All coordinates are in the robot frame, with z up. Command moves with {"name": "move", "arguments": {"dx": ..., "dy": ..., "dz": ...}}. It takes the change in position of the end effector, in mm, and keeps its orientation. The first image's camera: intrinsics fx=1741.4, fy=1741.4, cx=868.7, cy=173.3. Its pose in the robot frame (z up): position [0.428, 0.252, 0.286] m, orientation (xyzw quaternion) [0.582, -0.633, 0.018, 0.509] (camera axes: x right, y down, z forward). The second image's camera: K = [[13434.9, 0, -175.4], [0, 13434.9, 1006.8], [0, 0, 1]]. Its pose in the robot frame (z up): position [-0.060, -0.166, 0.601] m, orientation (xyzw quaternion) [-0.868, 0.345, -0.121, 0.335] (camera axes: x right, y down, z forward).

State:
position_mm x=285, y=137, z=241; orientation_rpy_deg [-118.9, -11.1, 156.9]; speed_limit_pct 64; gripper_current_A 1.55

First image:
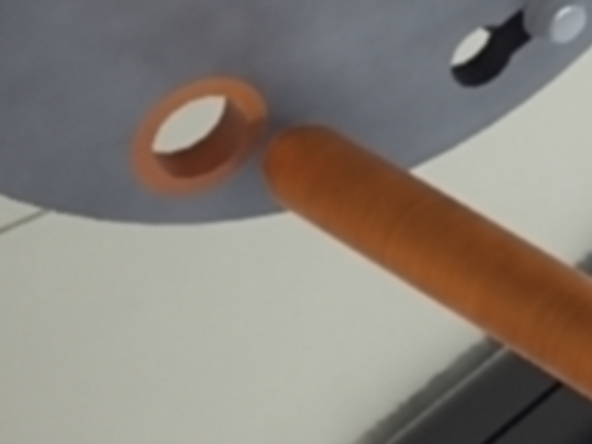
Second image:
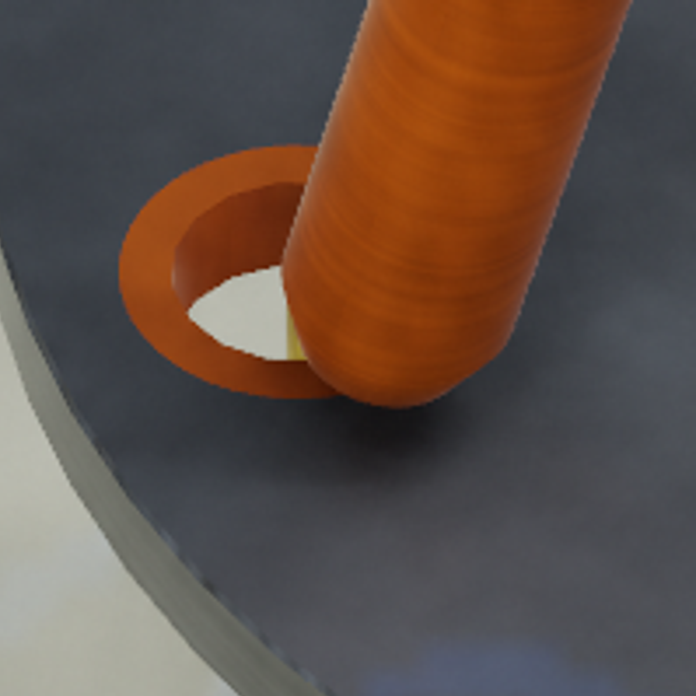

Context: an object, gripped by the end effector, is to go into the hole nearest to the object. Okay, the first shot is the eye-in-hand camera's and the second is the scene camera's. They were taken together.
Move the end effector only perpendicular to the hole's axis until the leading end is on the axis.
{"name": "move", "arguments": {"dx": 4, "dy": 10, "dz": 0}}
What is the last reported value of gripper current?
1.55 A
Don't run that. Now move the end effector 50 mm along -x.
{"name": "move", "arguments": {"dx": -50, "dy": 0, "dz": 0}}
